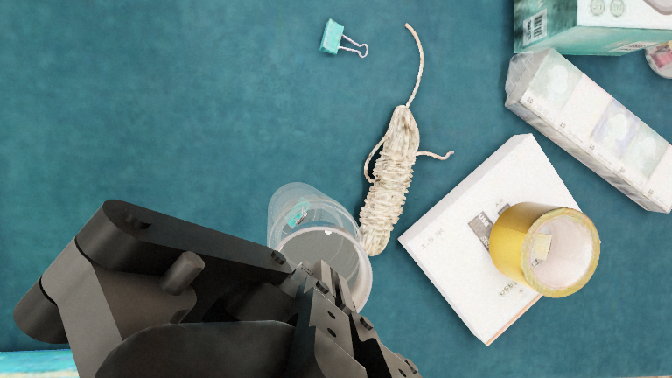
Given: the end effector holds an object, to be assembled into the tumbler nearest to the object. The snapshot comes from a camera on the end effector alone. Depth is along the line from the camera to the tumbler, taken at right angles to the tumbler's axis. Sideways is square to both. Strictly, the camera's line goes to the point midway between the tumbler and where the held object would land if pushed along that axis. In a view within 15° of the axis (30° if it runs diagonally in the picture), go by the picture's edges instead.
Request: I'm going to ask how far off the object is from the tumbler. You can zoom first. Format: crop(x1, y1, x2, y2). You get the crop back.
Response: crop(160, 160, 370, 370)
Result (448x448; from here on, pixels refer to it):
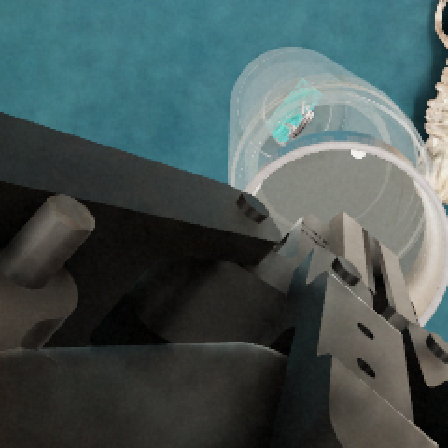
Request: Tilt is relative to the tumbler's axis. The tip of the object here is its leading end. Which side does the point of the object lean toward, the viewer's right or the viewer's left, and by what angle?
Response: The viewer's right, 7°
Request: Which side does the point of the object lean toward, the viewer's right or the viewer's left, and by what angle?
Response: The viewer's right, 7°
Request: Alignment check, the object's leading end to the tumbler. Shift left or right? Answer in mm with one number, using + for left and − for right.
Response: -4
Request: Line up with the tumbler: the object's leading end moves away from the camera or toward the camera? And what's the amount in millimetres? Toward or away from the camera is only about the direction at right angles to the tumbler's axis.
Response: Away, 5 mm
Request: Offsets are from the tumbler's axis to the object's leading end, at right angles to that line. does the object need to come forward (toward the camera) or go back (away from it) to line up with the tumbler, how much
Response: back, 5 mm
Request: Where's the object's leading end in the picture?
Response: [338, 224]
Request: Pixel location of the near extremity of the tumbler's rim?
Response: [297, 112]
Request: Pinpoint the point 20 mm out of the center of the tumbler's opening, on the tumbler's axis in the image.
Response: [347, 209]
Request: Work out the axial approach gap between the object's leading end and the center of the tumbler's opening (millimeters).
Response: 42 mm
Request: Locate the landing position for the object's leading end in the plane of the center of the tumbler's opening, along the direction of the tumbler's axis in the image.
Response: [318, 183]
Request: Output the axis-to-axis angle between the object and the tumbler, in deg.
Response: 7 degrees
